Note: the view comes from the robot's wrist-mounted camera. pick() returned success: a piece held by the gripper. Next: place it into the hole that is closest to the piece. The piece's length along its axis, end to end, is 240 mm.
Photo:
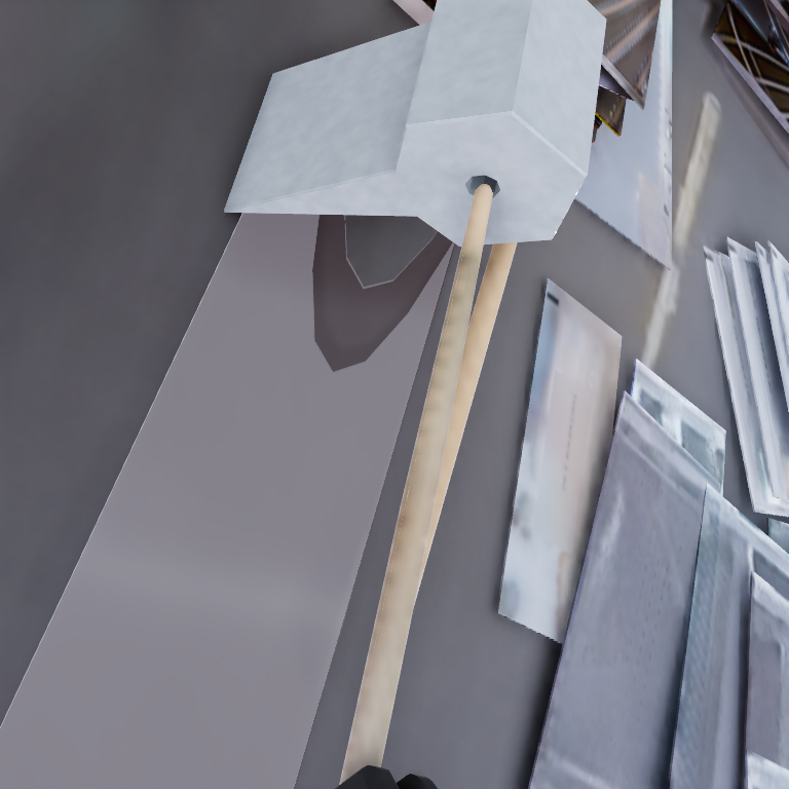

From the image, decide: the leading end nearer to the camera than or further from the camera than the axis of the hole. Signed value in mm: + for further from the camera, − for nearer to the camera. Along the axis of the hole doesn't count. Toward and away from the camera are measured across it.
-2.4
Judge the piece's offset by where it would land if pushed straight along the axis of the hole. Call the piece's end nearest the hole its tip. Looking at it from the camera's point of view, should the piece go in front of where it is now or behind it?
behind
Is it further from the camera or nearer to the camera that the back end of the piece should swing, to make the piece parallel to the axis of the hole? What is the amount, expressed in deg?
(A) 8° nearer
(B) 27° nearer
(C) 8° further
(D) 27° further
A
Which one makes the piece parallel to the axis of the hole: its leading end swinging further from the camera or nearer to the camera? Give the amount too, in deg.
8° further
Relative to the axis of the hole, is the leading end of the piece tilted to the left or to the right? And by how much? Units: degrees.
1° right
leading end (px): (485, 187)
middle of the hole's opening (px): (482, 187)
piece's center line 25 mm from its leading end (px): (458, 311)
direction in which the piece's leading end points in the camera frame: [0.21, -0.91, 0.35]
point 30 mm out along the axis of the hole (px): (456, 325)
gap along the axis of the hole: 2.0 mm
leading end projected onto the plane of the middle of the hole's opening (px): (486, 178)
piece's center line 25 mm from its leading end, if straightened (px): (463, 302)
